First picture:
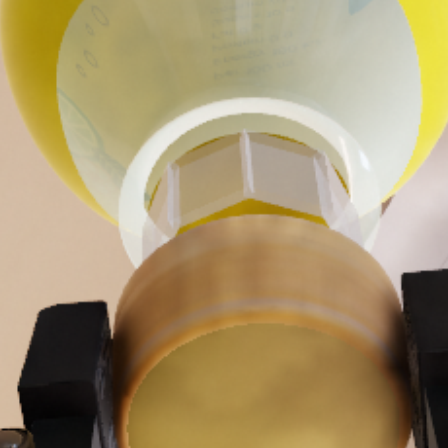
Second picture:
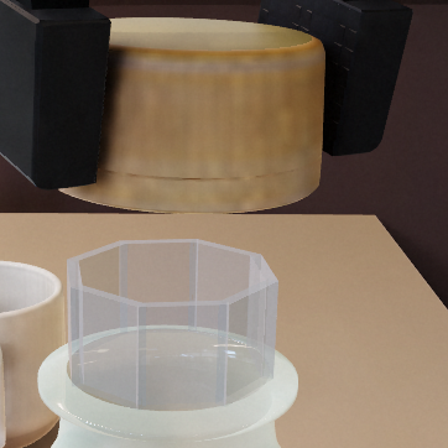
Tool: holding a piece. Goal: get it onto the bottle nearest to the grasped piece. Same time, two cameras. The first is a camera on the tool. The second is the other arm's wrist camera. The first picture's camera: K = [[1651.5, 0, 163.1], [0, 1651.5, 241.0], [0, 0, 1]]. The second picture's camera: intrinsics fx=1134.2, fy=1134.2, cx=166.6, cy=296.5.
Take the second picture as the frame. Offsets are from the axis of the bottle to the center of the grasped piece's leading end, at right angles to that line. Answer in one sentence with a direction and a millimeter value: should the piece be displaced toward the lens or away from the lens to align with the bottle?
It should be displaced 1.6 mm away from the lens.
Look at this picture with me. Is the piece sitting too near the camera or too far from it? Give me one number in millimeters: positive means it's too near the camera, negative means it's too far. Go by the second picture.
+1.6 mm
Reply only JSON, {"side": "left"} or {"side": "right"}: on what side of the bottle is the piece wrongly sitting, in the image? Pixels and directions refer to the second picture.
{"side": "right"}
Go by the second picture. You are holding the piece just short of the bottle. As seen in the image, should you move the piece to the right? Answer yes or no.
No
